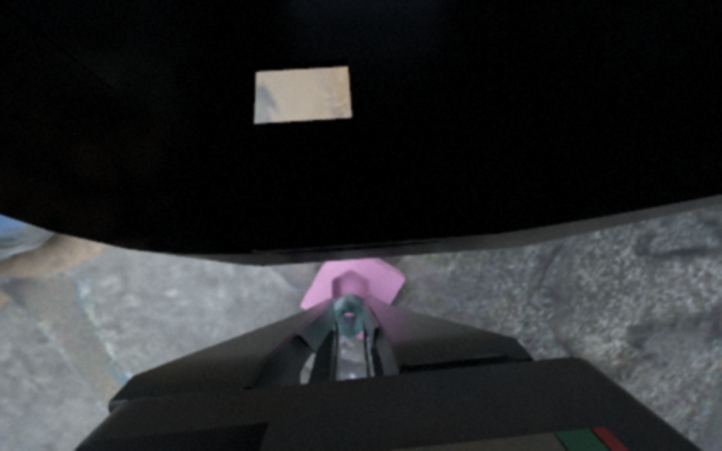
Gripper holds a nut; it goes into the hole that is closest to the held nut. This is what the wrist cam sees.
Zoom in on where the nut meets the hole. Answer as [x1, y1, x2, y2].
[280, 260, 430, 410]
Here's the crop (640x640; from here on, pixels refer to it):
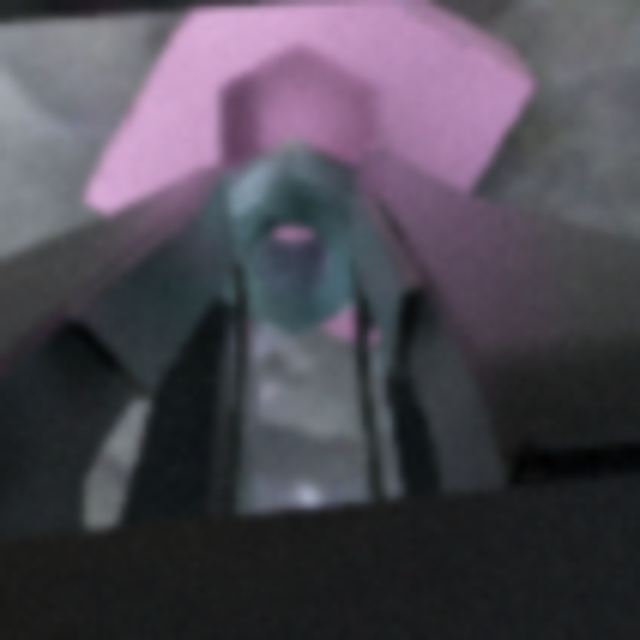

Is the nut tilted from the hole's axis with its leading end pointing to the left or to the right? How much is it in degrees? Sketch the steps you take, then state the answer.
Leading end at (294, 208)
10 mm back along its center line: (292, 257)
If it were straight, that would be at (293, 252)
The difference has a component of 1.2 px to the left
At about 9.71 px/mm, that's 1.2 / 9.71 = 0.1 mm
Its rear end leans asin(0.1 / 10) = 1° that way, so its leading end points to the right
So: 1 degree right

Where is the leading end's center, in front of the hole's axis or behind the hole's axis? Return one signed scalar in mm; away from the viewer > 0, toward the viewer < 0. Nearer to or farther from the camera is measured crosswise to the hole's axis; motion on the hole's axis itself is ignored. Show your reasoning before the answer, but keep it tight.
Leading end at (294, 208), hole at (296, 131)
Gap along the axis ≈ 14.6 mm
Pushed straight in, it lands at (295, 155)
Its miss has a component of 24.1 px away from the viewer
Scale that way ≈ 7.51 px/mm
Offset = 24.1 / 7.51 = 3.2 mm
So: 3.2

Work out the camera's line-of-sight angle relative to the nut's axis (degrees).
28
